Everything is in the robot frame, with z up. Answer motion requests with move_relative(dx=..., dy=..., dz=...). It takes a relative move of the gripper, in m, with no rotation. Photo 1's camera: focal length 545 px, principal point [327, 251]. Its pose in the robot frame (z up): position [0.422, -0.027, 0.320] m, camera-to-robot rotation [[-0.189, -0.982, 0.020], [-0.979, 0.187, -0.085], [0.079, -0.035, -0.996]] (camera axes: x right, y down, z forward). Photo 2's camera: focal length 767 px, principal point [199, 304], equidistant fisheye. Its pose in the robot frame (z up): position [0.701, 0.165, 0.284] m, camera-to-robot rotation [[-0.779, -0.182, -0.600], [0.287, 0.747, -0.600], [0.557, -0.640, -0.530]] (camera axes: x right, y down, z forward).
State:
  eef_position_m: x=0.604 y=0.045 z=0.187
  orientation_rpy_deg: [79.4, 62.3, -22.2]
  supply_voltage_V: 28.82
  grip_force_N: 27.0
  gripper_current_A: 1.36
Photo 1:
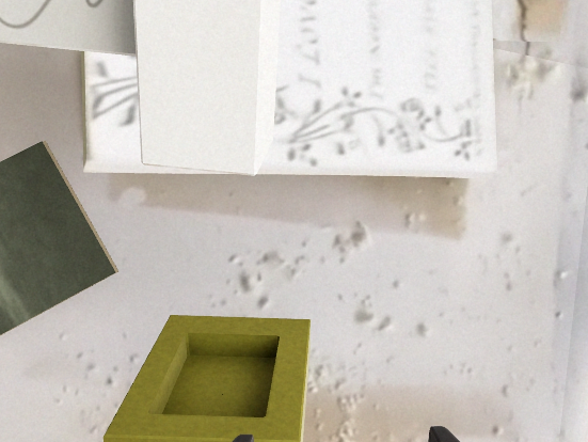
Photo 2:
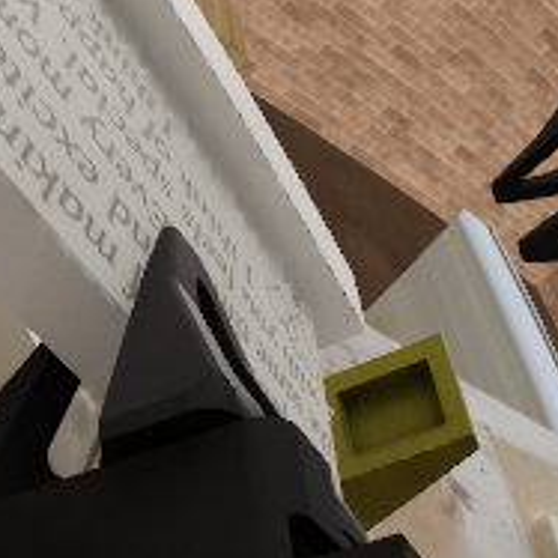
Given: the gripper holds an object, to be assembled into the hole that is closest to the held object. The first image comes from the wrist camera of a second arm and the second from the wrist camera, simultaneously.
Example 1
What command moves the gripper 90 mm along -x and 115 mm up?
move_relative(dx=-0.090, dy=0.000, dz=0.115)
